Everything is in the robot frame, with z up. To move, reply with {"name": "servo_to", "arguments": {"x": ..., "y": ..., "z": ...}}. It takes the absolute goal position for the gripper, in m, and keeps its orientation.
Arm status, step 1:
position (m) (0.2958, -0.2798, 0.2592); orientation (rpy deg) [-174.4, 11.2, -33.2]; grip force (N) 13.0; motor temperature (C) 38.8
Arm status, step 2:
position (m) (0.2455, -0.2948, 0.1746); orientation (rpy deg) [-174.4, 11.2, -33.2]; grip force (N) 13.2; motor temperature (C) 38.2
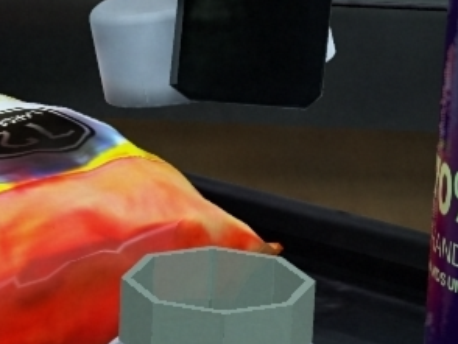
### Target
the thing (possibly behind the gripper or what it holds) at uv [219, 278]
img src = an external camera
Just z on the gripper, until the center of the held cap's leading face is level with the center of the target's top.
{"name": "servo_to", "arguments": {"x": 0.2455, "y": -0.2948, "z": 0.1425}}
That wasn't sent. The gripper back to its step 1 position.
{"name": "servo_to", "arguments": {"x": 0.2958, "y": -0.2798, "z": 0.2592}}
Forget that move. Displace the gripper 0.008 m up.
{"name": "servo_to", "arguments": {"x": 0.2455, "y": -0.2948, "z": 0.1826}}
